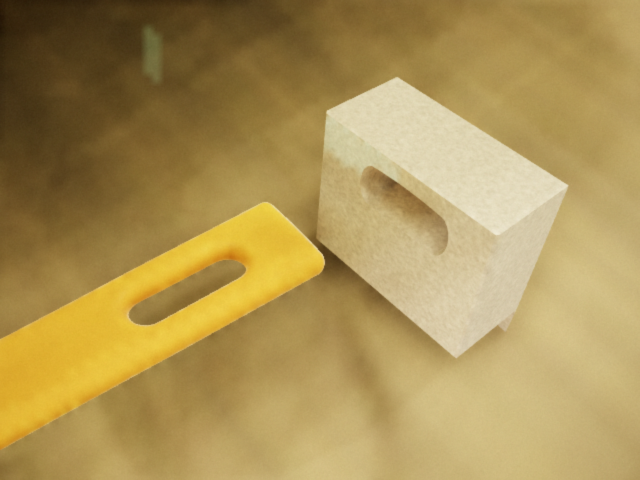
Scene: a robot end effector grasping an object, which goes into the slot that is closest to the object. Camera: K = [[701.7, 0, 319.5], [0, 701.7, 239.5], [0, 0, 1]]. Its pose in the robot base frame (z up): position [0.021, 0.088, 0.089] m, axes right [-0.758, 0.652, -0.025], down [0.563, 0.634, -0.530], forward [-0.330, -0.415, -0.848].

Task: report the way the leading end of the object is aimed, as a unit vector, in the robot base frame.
[-0.98, 0.06, -0.17]
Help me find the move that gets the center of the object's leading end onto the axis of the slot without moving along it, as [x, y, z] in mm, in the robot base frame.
[0.4, 7.6, -2.0]
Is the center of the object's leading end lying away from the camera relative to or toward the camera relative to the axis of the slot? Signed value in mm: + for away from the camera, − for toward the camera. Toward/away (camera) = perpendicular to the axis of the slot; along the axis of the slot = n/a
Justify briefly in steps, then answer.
Leading end at [297, 232], slot at [402, 209]
Gap along the axis ≈ 26.4 mm
Pushed straight in, it lands at [381, 183]
Its miss has a component of 4.7 px away from the camera
Scale that way ≈ 2.51 px/mm
Offset = 4.7 / 2.51 = 1.9 mm
So: 1.9
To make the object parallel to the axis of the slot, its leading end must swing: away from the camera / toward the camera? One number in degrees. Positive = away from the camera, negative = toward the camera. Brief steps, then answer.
If it were straight, the object would be seen about 62° from end-on
It's seen about 65° from end-on
Its rear end leans 65 - 62 = 3° away from the camera, so its leading end points toward the camera
So: 3
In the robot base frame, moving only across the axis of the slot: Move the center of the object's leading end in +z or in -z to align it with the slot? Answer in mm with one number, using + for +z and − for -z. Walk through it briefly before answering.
Move down in the image ≈ 7.7 mm, along [0.10, 0.88, -0.47]
Move away from the camera ≈ -1.9 mm, along [0.18, -0.48, -0.86]
z: 7.7 × -0.47 + -1.9 × -0.86 = -2.0 mm
So: -2.0
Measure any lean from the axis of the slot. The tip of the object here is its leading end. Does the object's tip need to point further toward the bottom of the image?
No
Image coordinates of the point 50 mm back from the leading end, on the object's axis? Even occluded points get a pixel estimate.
[84, 343]
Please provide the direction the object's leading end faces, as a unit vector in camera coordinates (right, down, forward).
[0.79, -0.42, 0.45]
